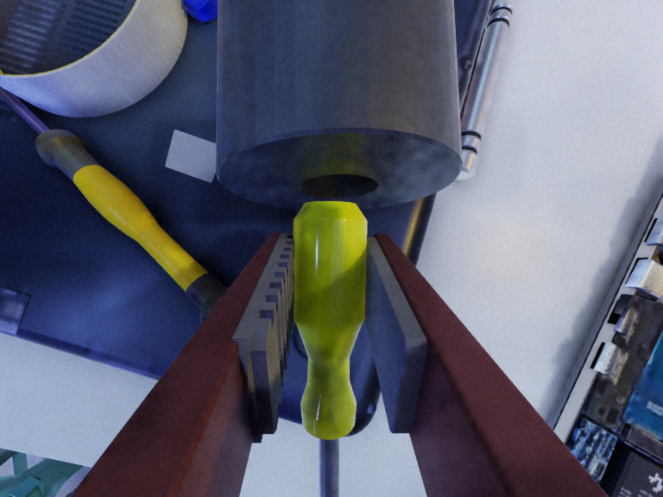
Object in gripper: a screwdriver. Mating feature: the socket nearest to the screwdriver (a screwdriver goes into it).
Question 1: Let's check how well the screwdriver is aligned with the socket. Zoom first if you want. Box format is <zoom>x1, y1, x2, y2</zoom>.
<zoom>80, 97, 480, 497</zoom>
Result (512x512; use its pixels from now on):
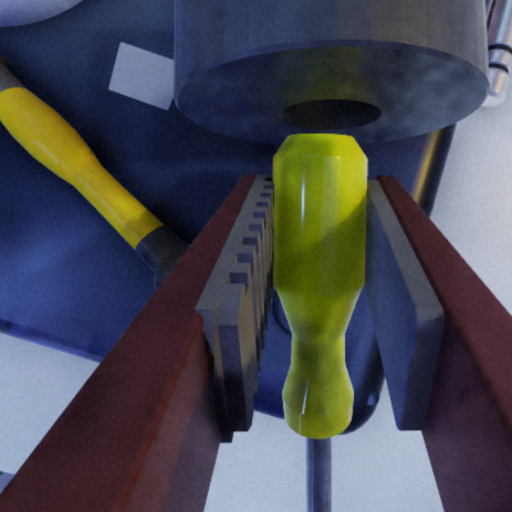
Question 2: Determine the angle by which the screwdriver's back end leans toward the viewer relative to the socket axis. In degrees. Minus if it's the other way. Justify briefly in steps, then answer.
If it were straight, the screwdriver would be seen about 76° from end-on
It's seen about 84° from end-on
Its back end leans 84 - 76 = 8° away from the viewer, so its leading end points toward the viewer
Answer: -8
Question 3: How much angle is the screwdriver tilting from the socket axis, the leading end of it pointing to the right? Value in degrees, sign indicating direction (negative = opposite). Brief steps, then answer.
Leading end at [320, 136]
50 mm back along its center line: [319, 378]
If it were straight, that would be at [325, 395]
The difference has a component of 6.4 px to the left
At about 5.03 px/mm, that's 6.4 / 5.03 = 1.3 mm
Its back end leans asin(1.3 / 50) = 1° that way, so its leading end points to the right
Answer: 1
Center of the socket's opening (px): [330, 116]
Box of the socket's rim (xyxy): [279, 99, 381, 129]
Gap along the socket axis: 4.6 mm
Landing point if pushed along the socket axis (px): [319, 114]
